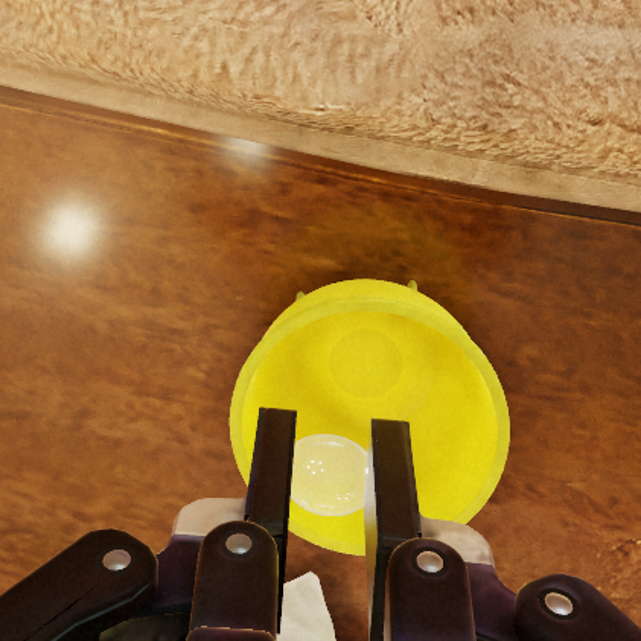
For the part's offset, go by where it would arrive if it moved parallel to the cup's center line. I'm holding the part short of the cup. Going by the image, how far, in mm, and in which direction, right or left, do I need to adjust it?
8 mm, right

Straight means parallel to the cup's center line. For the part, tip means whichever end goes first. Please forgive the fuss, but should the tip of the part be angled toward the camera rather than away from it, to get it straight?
No

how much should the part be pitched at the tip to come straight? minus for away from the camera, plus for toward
-14°
